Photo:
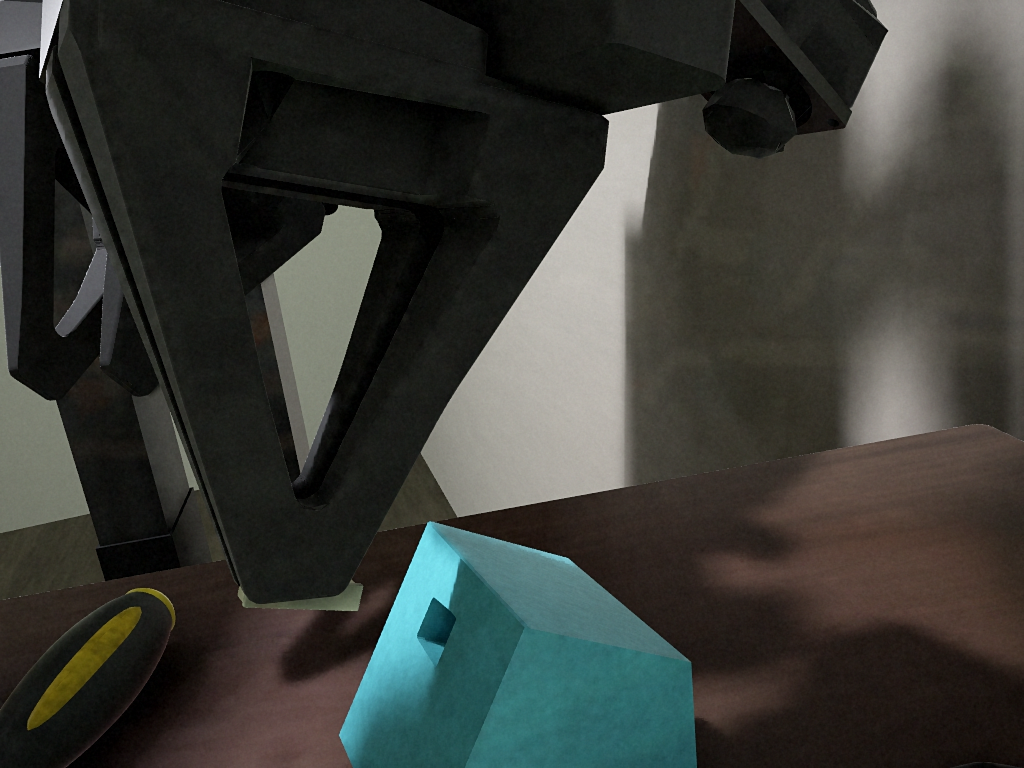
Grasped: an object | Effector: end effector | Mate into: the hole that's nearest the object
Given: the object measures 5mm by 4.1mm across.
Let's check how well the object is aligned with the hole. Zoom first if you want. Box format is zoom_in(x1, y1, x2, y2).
zoom_in(300, 510, 530, 740)
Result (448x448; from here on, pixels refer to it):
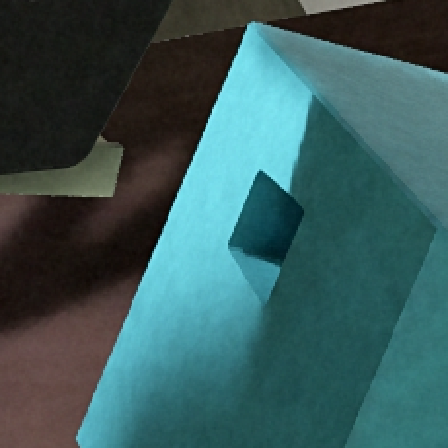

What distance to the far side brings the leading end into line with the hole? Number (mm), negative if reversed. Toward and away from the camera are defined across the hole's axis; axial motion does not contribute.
2.7

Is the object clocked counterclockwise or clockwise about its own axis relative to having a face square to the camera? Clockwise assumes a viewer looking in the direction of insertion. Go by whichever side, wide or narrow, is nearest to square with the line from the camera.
clockwise

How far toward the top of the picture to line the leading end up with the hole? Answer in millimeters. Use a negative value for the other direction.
-2.9

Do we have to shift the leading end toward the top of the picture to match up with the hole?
no

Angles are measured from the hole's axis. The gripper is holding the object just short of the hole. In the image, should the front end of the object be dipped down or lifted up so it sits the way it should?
down

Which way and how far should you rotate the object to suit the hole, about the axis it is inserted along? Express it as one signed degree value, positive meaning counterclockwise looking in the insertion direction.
-8°

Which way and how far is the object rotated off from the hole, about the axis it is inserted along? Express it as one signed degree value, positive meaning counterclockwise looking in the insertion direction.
+8°

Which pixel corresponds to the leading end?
(107, 162)

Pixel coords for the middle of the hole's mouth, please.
(263, 231)

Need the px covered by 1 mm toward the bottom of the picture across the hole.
12.1

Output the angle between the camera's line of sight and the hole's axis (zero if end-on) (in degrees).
61°

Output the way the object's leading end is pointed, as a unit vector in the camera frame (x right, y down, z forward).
[0.82, 0.18, 0.54]

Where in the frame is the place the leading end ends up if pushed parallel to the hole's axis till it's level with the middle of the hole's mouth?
(286, 199)
